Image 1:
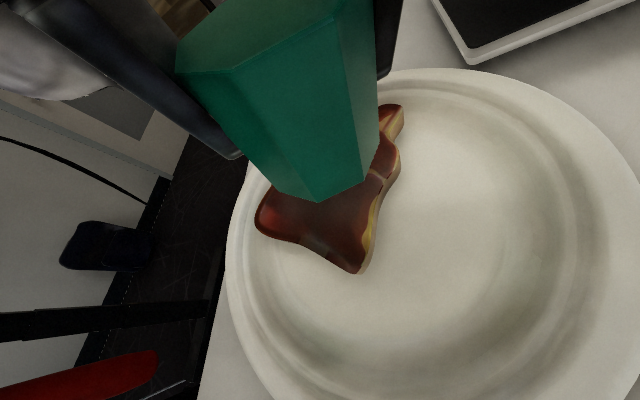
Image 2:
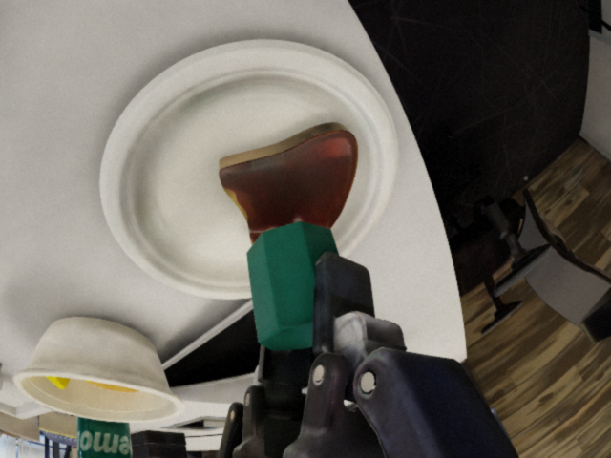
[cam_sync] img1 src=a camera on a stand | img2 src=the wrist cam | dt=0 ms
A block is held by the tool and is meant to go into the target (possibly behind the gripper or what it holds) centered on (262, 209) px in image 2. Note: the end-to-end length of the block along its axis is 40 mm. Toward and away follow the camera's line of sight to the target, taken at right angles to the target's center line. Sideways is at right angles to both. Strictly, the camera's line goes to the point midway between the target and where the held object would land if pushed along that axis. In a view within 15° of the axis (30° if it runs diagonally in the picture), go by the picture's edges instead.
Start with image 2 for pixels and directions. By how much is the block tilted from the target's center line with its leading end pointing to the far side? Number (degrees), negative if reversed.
-8

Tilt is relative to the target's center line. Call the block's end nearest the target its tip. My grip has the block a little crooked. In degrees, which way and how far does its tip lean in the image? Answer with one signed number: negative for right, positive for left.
-6°

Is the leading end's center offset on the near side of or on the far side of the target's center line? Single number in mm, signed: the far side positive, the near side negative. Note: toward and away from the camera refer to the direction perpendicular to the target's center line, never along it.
8

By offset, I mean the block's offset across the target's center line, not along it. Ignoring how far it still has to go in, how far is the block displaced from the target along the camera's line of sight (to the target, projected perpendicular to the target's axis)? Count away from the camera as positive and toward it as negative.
+8 mm

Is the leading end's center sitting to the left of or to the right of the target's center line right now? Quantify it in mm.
right, 7 mm
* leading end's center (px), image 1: (320, 153)
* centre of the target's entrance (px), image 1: (349, 201)
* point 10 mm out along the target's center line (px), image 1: (341, 191)
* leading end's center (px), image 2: (291, 249)
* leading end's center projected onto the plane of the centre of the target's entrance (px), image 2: (279, 216)
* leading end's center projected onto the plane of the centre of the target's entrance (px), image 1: (343, 182)
